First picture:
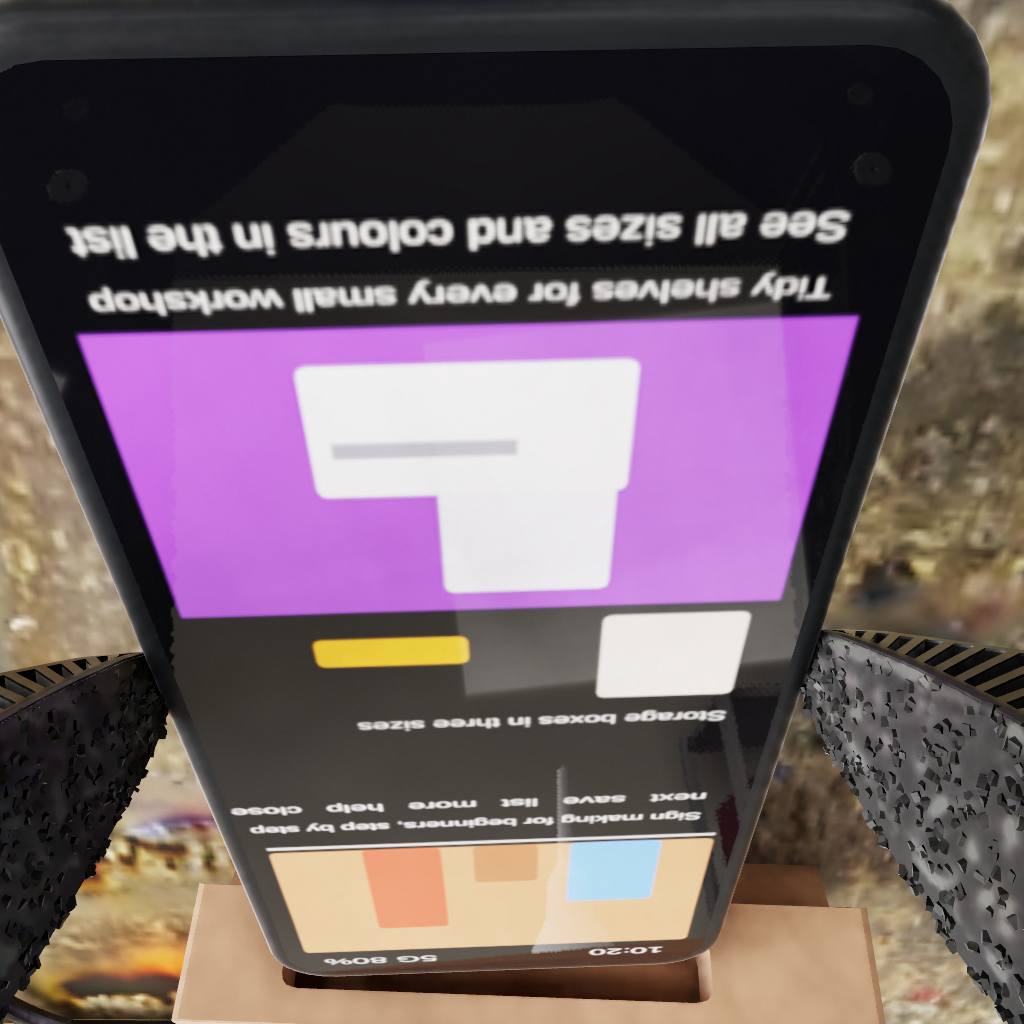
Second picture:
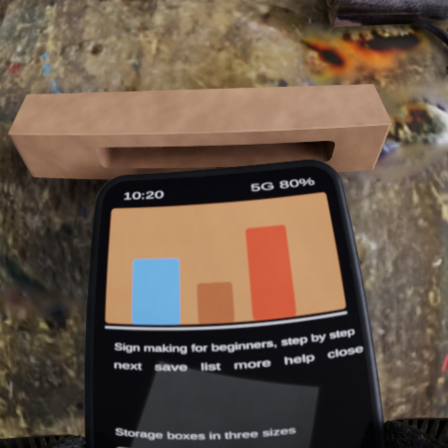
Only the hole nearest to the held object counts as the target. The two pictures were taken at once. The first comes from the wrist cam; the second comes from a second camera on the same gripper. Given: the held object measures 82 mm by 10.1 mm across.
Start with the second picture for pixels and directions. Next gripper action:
Swing the held object's back end 10 degrees closer to the camera, pivoting on its leading end. Roll it 4 degrees clockwise, as seen from its back end. Move the held object 1.6 mm closer to the camera. Then push it straight in.
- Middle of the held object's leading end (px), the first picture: (496, 947)
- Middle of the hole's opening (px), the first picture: (497, 962)
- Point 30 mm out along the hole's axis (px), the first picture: (498, 926)
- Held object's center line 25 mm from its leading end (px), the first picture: (494, 888)
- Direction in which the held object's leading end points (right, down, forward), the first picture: [0.01, 0.72, 0.70]
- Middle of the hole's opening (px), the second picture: (215, 156)
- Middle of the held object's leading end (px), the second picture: (216, 172)
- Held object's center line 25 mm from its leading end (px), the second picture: (220, 243)
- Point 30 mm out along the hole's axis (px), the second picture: (216, 232)
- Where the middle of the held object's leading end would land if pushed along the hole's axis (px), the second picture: (216, 159)
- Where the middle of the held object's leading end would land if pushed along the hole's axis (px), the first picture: (496, 954)
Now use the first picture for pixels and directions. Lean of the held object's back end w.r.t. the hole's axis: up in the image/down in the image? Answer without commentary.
Up
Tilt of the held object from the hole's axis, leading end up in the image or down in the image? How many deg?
11 degrees down
